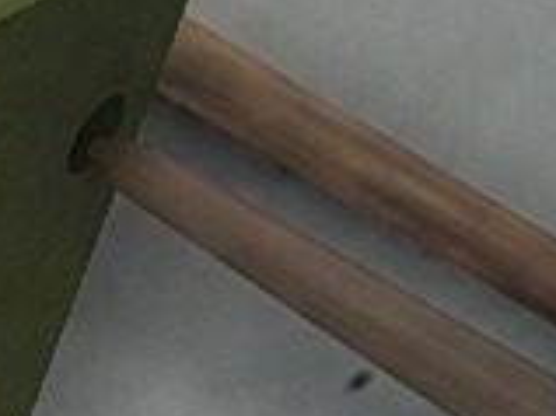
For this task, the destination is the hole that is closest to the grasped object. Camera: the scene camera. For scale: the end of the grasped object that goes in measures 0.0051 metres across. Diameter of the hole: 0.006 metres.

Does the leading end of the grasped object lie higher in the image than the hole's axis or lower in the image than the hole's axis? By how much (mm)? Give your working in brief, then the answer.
Leading end at [93, 144], hole at [96, 134]
Gap along the axis ≈ 0.2 mm
Pushed straight in, it lands at [91, 143]
Its miss has a component of 10.2 px toward the bottom of the picture
Scale that way ≈ 15.33 px/mm
Offset = 10.2 / 15.33 = 0.7 mm
=> lower, 0.7 mm
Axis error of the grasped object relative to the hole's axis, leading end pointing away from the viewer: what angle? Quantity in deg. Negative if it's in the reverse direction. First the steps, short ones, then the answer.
Leading end at [93, 144]
30 mm back along its center line: [495, 392]
If it were straight, that would be at [489, 393]
The difference has a component of 5.8 px away from the viewer
At about 3.04 px/mm, that's 5.8 / 3.04 = 1.9 mm
Its rear end leans asin(1.9 / 30) = 4° that way, so its leading end points toward the viewer
=> -4
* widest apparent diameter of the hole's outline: 93 px
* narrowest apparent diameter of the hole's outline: 31 px
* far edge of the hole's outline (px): [109, 142]
